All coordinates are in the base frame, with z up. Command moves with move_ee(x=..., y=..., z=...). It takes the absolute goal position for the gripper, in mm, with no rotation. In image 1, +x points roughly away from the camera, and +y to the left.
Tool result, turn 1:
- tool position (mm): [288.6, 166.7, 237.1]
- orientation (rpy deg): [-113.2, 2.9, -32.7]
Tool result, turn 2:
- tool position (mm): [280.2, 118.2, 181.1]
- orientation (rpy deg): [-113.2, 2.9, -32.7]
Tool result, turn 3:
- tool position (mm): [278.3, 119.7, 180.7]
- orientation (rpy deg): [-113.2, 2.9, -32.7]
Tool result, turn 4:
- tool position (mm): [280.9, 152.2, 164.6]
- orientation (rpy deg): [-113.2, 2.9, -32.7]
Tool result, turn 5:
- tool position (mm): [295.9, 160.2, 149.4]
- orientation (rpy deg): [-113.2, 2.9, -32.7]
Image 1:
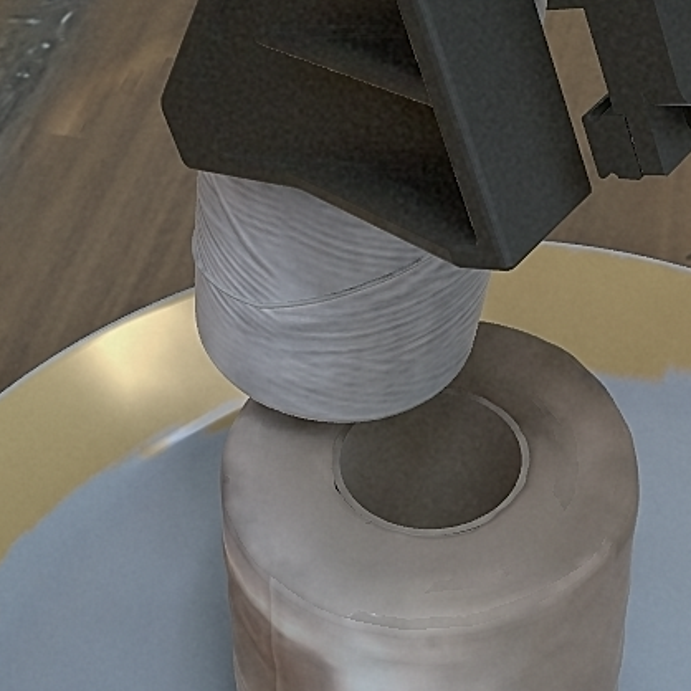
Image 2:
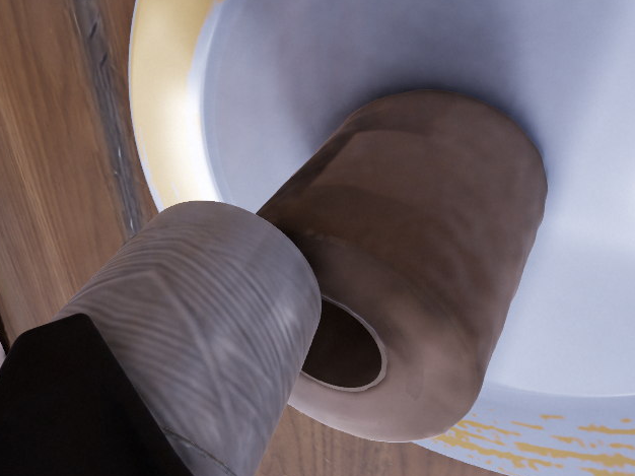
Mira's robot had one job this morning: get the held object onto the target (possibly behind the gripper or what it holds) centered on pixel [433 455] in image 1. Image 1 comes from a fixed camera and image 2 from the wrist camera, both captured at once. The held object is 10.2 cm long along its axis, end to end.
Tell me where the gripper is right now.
[295.9, 160.2, 149.4]
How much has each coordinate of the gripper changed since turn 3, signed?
[17.6, 40.5, -31.3]
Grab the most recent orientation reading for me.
[-113.2, 2.9, -32.7]
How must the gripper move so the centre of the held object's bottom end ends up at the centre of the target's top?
move_ee(x=272.0, y=142.2, z=142.9)
